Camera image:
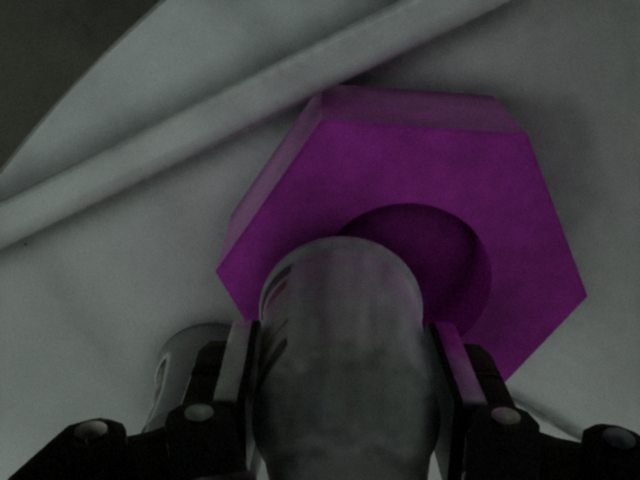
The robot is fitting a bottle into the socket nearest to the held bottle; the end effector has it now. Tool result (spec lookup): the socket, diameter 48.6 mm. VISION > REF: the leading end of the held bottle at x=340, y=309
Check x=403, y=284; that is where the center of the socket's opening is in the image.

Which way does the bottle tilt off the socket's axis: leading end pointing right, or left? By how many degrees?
0°

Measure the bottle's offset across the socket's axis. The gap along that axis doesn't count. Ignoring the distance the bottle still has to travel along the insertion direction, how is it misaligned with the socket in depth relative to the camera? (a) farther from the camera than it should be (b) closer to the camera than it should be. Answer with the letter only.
a

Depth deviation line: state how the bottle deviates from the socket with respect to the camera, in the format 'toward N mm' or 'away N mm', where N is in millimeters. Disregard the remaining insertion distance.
away 2 mm

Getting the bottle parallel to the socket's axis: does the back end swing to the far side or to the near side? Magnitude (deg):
2° to the far side

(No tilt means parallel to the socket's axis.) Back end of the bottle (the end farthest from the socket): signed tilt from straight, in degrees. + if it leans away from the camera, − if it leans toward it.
-2°
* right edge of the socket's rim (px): x=491, y=273
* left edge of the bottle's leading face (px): x=260, y=319
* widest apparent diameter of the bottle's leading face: 162 px
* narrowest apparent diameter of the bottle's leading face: 142 px
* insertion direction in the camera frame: [0.00, -0.42, 0.91]
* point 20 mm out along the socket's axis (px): x=411, y=322
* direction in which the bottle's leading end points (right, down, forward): [0.00, -0.39, 0.92]
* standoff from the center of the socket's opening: 6 mm
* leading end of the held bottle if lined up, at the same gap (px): x=405, y=295
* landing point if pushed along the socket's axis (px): x=340, y=298
